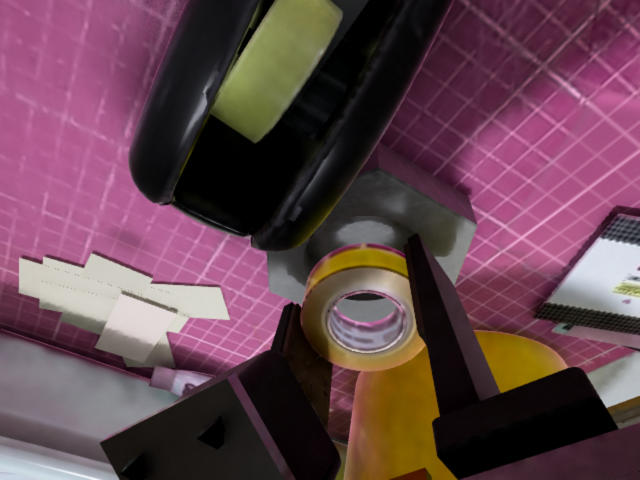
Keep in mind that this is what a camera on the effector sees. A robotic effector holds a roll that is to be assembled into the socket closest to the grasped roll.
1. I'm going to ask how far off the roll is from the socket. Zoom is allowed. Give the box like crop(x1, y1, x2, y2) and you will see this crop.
crop(220, 150, 430, 360)
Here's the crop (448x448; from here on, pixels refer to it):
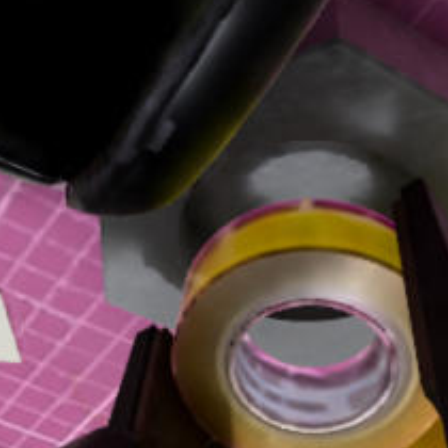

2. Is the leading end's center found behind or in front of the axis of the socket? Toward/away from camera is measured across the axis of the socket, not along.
Behind

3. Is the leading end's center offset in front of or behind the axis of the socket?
Behind

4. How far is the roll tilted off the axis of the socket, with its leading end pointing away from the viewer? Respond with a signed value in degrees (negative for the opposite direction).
+15

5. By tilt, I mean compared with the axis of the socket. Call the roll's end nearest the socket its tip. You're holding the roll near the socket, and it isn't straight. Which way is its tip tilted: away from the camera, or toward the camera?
away
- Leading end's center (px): (311, 311)
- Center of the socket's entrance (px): (307, 239)
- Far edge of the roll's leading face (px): (313, 410)
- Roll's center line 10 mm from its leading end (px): (311, 346)
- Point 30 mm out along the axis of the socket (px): (311, 376)
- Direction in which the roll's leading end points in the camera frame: [0.09, -0.47, 0.88]
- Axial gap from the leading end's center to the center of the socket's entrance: 13.7 mm
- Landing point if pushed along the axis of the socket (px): (309, 253)
